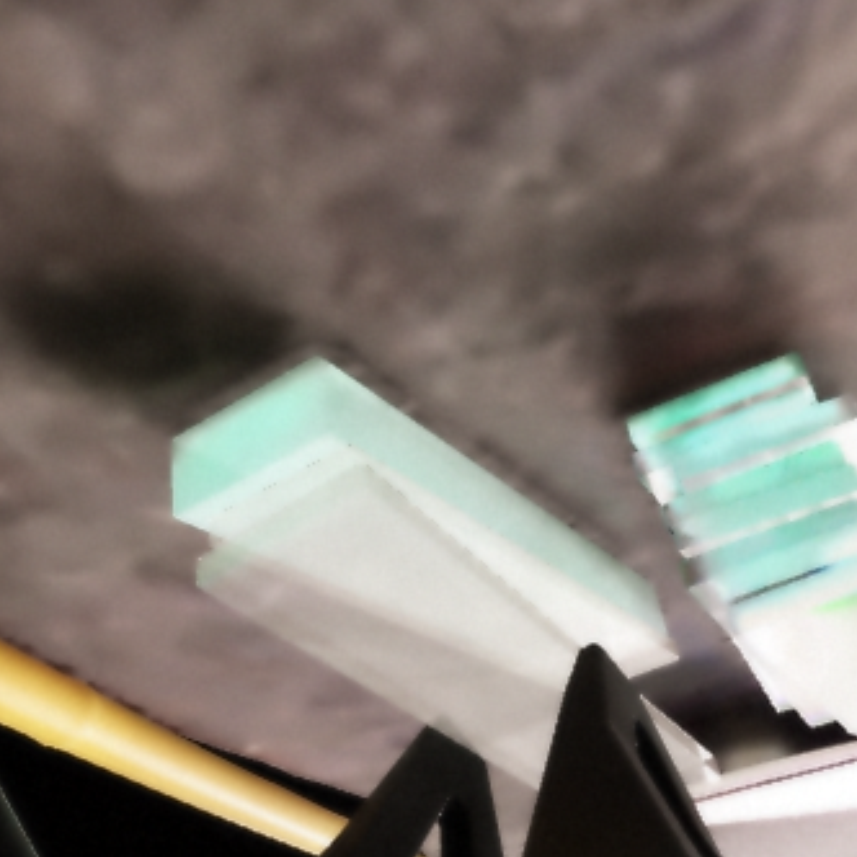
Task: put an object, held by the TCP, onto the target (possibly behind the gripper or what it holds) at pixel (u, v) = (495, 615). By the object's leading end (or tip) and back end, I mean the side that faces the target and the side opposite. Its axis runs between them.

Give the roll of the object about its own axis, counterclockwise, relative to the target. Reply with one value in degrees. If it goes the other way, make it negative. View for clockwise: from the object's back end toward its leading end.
-1
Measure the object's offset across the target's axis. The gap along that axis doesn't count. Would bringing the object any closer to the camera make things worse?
Yes
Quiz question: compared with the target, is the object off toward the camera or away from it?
Toward it
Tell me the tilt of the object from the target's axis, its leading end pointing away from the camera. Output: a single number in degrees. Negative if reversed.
12
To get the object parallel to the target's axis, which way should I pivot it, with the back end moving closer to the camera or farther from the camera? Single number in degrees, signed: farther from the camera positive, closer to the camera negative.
12
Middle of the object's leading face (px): (508, 677)
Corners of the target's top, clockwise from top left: (203, 547), (355, 468), (683, 659), (575, 698)
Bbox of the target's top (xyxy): [203, 468, 683, 698]
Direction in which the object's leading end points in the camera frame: [-0.15, -0.72, 0.68]
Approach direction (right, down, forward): [-0.17, -0.84, 0.51]
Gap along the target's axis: 15.5 mm
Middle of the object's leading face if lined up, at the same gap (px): (510, 694)
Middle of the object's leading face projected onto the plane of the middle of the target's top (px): (493, 596)
